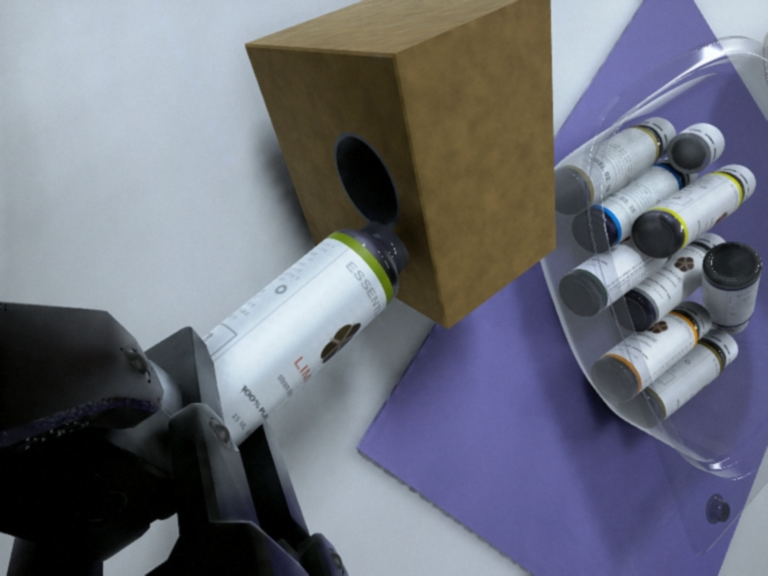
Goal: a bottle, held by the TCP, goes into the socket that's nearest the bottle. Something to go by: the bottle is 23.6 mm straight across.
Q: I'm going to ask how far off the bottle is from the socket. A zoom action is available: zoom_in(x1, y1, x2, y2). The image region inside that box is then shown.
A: zoom_in(80, 10, 550, 480)
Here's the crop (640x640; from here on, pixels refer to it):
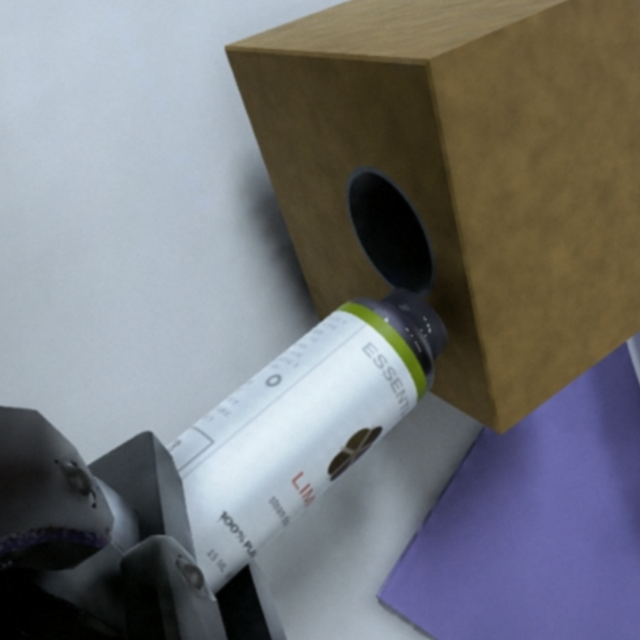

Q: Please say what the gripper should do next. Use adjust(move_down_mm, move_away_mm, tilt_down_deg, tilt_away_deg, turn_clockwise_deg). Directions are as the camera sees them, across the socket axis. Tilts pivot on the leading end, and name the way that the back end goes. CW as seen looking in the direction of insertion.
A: adjust(-17.7, 4.5, -8, 2, 0)
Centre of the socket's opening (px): [388, 235]
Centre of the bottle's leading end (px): [418, 320]
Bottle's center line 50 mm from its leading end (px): [220, 493]
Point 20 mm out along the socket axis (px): [308, 279]
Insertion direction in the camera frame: [0.77, -0.51, 0.40]
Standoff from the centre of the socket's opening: 6 mm
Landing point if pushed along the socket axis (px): [441, 306]
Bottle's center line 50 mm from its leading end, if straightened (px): [194, 460]
